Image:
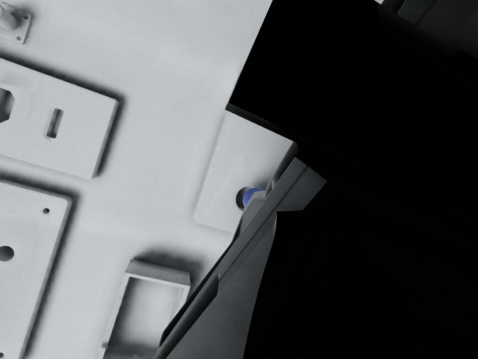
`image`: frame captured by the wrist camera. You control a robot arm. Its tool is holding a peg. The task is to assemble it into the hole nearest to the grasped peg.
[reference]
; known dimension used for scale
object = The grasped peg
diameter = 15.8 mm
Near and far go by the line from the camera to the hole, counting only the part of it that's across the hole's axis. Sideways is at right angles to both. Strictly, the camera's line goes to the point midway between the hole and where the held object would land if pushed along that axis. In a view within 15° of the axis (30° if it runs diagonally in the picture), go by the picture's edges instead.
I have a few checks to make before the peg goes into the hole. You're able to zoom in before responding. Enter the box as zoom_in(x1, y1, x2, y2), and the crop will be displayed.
zoom_in(200, 160, 300, 260)
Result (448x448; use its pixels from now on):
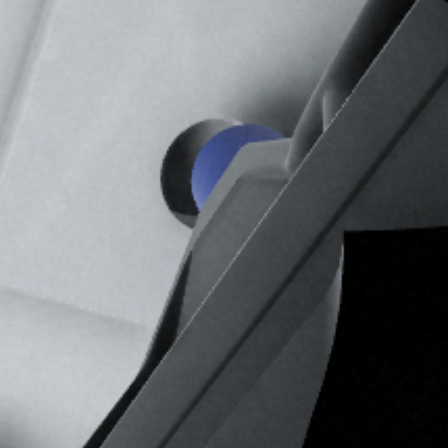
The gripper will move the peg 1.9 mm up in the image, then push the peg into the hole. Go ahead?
Not yet. That move goes the wrong way. Swing the peg's back end 8 degrees up in the image and 3 degrees away from the camera, pivoting on its leading end. Shift the peg 1.9 mm down in the image. Then push it straight in.
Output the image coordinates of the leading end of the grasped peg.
(246, 178)
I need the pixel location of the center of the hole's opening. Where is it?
(217, 176)
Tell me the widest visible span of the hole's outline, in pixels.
115
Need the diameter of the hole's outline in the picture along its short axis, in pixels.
108
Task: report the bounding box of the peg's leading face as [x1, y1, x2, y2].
[191, 123, 301, 232]
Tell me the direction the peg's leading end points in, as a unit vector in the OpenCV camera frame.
[-0.11, -0.18, 0.98]
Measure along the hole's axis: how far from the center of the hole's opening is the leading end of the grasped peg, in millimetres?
10.6 mm
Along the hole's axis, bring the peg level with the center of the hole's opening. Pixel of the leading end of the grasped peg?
(226, 166)
